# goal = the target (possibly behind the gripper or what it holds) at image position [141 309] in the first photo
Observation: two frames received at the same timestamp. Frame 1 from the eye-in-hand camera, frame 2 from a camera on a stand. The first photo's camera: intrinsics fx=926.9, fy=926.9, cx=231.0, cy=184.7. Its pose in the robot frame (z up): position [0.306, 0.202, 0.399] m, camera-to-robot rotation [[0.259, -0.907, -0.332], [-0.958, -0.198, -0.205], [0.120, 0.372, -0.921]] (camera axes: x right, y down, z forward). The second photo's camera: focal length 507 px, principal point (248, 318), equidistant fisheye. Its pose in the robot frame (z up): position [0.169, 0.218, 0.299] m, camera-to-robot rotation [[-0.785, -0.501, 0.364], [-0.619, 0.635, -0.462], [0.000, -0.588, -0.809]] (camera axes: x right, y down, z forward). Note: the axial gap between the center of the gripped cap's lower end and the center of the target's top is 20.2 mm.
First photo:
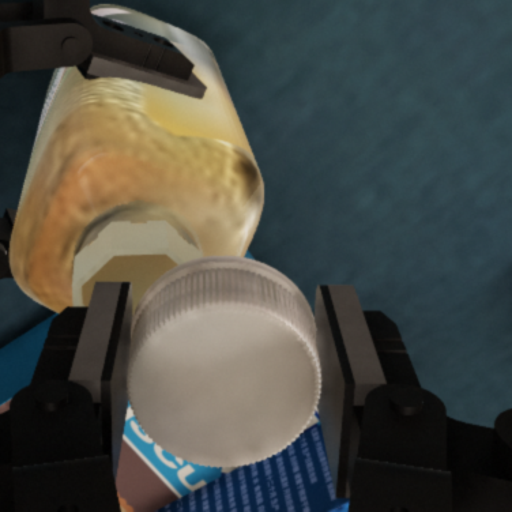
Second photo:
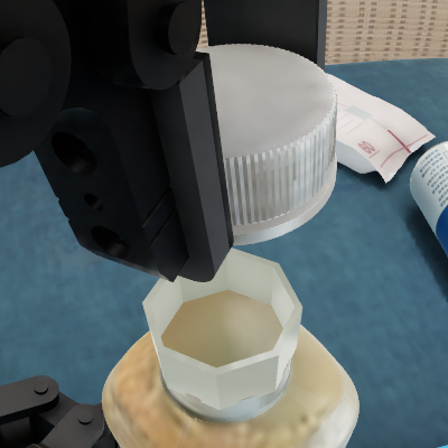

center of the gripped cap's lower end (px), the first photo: (222, 339)
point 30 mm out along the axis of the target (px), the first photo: (146, 388)
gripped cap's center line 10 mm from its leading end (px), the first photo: (223, 366)
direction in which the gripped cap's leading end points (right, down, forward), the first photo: [-0.03, -0.36, 0.93]
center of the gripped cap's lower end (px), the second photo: (235, 170)
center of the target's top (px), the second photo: (221, 303)
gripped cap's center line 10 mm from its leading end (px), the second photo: (231, 128)
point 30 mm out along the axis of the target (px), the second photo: (213, 181)
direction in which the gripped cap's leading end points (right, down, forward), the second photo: [0.06, 0.52, 0.85]
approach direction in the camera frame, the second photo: [0.00, 0.59, 0.81]
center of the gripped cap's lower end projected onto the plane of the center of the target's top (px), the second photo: (237, 245)
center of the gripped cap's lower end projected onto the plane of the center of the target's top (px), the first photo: (212, 290)

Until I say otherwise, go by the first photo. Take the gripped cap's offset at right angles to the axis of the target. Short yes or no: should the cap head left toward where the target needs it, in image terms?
Yes

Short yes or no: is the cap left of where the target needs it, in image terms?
No

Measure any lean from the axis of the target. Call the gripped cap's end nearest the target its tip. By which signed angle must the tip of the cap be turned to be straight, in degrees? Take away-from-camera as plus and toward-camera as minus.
-2°

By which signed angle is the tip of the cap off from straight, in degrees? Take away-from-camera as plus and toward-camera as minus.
+2°

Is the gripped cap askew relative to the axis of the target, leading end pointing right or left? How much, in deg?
right, 5 degrees

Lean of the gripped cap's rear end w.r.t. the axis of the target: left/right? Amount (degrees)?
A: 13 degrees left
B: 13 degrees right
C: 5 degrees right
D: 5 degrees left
D

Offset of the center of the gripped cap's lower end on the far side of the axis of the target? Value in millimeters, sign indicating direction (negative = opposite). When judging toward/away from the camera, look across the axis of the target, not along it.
-2.0
